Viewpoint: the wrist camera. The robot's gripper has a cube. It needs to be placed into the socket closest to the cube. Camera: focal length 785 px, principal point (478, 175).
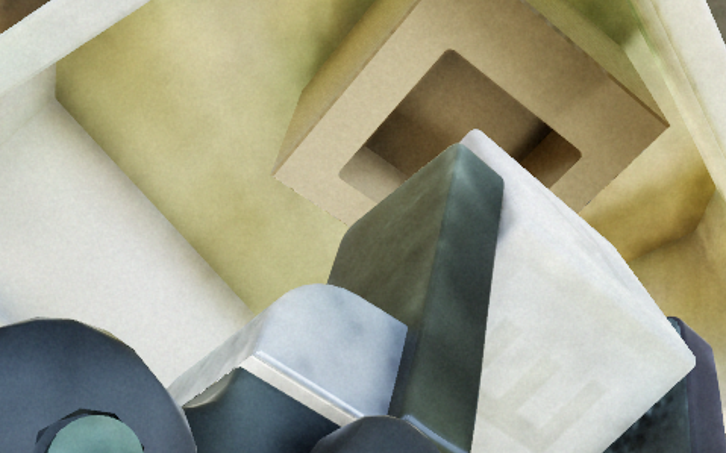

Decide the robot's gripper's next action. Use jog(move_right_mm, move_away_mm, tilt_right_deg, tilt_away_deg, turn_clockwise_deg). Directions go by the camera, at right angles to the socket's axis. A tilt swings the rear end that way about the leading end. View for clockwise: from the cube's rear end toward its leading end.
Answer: jog(-1.6, 0.2, -8, 6, -4)

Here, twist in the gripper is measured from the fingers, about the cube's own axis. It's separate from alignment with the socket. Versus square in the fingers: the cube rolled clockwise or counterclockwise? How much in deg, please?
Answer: 0°

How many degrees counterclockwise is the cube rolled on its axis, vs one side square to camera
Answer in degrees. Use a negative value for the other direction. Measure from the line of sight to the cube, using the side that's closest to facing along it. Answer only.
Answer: 28
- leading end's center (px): (477, 261)
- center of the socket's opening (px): (460, 164)
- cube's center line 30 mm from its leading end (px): (524, 388)
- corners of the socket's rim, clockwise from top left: (449, 46), (584, 154), (469, 266), (335, 175)
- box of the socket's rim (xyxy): [335, 46, 584, 266]
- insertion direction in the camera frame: [-0.05, -0.48, 0.87]

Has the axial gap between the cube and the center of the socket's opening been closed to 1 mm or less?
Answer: no
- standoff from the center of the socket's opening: 30.5 mm
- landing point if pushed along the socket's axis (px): (468, 163)
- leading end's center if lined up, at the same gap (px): (466, 263)
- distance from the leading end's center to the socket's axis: 1.6 mm
